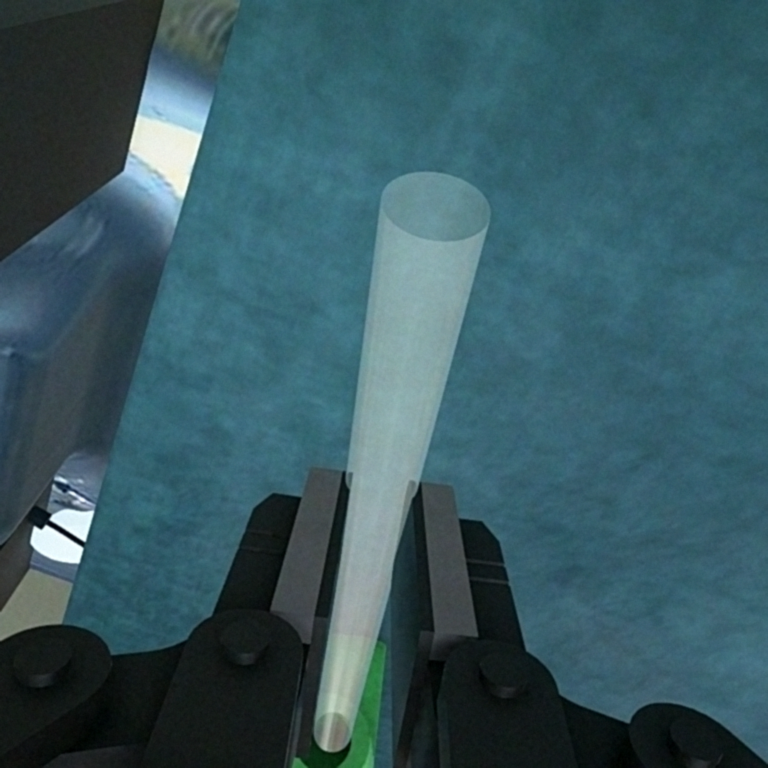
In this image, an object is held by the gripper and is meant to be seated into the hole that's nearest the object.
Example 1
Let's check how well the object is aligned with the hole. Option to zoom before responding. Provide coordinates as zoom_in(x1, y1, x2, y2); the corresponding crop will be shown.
zoom_in(250, 618, 400, 768)
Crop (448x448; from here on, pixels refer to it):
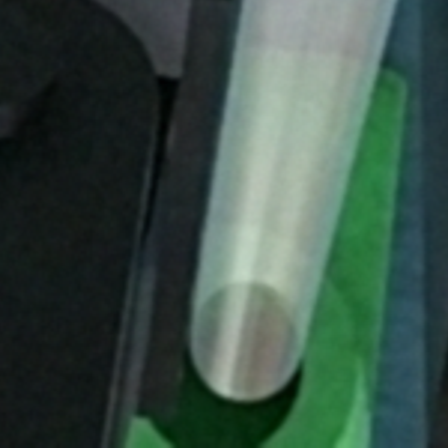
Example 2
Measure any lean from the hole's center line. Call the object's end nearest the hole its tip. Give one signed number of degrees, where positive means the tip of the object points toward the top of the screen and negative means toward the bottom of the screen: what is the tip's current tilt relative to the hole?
-2
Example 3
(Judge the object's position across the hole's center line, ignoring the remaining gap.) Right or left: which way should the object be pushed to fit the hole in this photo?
It should be pushed to the left.
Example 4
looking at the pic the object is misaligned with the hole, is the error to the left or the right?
to the right
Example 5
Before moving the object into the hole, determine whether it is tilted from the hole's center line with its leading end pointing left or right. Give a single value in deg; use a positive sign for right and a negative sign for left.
-7
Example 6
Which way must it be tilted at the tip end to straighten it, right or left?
right
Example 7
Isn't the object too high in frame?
Yes
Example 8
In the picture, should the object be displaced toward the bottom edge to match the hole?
Yes
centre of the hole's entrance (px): [219, 367]
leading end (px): [247, 340]
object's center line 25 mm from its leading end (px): [262, 263]
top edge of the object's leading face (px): [249, 281]
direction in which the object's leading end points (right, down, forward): [-0.11, 0.63, 0.77]
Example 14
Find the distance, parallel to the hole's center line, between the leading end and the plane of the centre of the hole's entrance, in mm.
Hard to tell when looking along the axis: about 1 to 26 mm. A look from the side would help.
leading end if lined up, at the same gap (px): [215, 357]
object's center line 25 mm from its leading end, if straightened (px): [225, 274]
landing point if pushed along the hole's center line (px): [250, 350]
